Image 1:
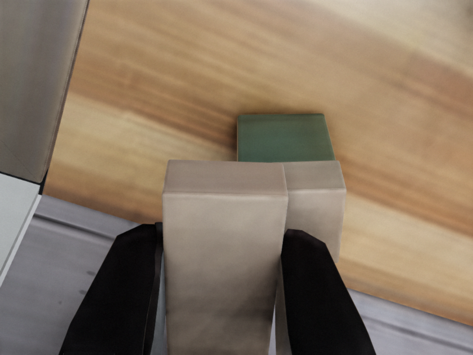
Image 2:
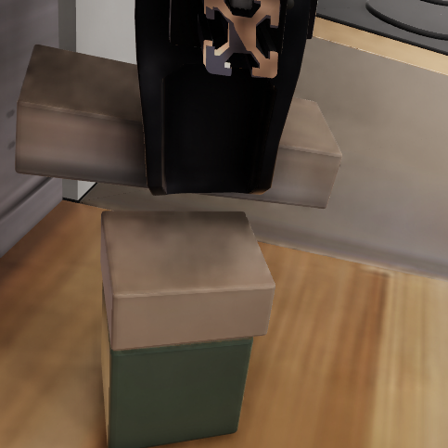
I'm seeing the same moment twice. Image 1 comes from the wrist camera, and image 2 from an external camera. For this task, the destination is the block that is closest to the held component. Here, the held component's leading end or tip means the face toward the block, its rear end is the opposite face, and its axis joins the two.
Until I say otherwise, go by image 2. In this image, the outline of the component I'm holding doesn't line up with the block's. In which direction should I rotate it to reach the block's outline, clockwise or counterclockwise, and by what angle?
Counterclockwise, 5°.

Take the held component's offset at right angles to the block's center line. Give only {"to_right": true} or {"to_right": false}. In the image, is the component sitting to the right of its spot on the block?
{"to_right": false}

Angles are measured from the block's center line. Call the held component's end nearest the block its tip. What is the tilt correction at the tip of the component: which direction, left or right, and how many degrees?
Right, 4°

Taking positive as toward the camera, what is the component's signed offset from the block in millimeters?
-20.4 mm

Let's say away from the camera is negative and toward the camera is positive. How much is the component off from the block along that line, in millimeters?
-20.4 mm

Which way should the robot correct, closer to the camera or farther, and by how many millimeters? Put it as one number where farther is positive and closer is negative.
-20.4 mm
